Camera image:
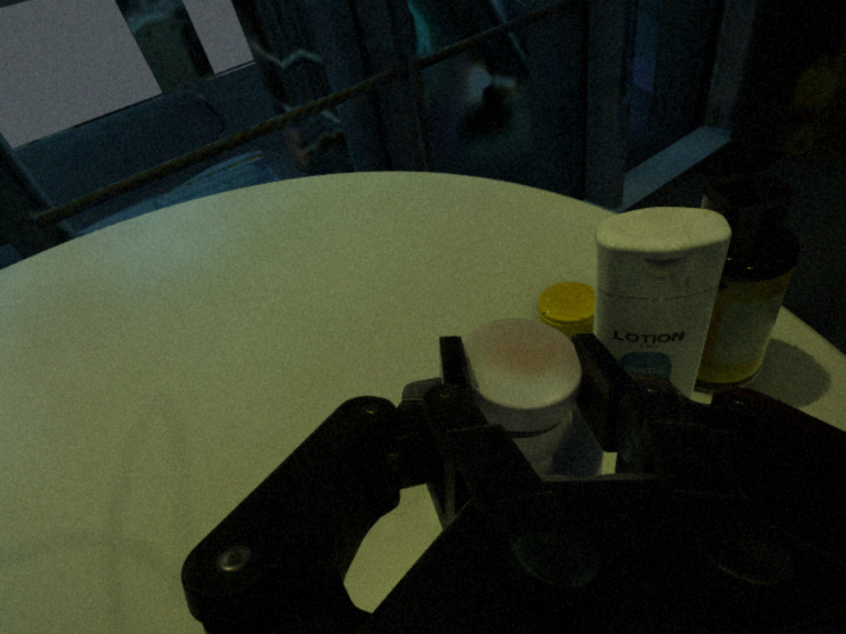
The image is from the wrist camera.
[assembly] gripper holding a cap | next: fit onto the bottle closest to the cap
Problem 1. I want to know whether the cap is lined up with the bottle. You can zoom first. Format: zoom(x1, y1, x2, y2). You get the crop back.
zoom(420, 320, 590, 490)
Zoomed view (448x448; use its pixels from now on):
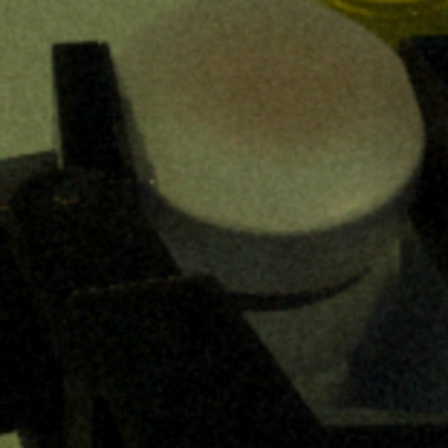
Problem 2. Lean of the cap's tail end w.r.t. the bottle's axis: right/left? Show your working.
Lower end at [254, 165]
10 mm back along its center line: [261, 112]
If it were straight, that would be at [248, 112]
The difference has a component of 13.2 px right
At about 8.2 px/mm, that's 13.2 / 8.2 = 1.6 mm
Its tail end leans asin(1.6 / 10) = 9° that way, so its lower end points left
So: right
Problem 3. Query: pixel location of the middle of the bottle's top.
[261, 199]
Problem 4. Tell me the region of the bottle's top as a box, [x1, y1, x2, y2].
[130, 104, 396, 311]
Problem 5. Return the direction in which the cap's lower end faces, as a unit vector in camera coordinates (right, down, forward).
[0.04, 0.74, 0.68]
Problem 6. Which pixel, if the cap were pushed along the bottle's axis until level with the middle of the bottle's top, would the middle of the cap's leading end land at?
[258, 199]
